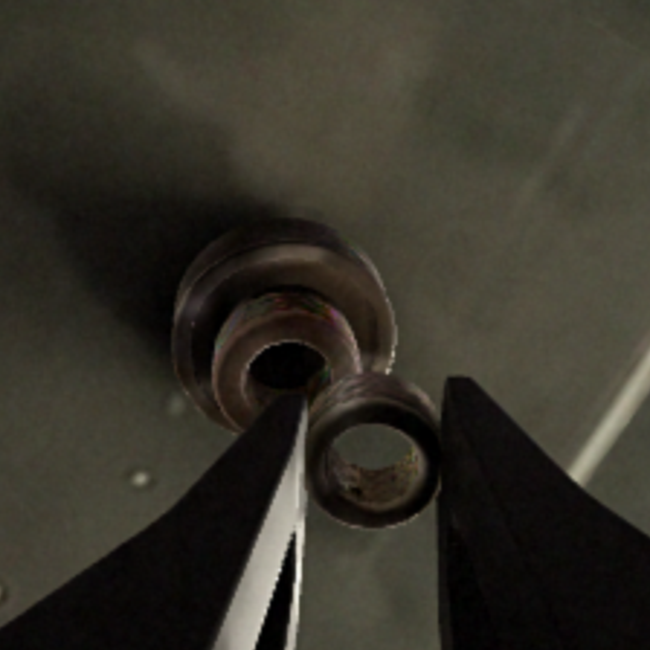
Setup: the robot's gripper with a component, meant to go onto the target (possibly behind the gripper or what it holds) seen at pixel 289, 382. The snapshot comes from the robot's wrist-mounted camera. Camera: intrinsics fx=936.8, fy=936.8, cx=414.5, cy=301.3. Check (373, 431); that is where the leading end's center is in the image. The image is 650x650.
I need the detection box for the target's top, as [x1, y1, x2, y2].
[213, 316, 363, 445]
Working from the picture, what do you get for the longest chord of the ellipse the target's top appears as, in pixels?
150 px
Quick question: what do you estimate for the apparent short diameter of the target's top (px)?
129 px
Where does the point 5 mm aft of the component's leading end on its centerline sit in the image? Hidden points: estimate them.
(373, 452)
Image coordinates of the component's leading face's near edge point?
(363, 368)
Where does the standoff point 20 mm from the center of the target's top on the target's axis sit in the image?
(299, 471)
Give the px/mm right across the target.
7.9
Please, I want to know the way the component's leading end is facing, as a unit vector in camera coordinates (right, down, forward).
[-0.04, -0.33, 0.94]
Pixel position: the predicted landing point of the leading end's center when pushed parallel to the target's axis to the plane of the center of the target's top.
(359, 379)
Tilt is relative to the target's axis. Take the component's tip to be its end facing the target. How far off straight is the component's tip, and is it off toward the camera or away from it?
6°, away from the camera
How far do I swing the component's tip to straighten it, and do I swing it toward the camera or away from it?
6°, toward the camera
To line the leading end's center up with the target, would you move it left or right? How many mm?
left, 9 mm
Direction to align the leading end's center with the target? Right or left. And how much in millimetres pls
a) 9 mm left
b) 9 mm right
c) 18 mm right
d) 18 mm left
a
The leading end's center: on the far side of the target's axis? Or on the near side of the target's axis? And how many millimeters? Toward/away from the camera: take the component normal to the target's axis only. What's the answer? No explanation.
far side, 2 mm
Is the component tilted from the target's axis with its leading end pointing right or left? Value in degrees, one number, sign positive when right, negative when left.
7
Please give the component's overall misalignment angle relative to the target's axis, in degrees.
10°
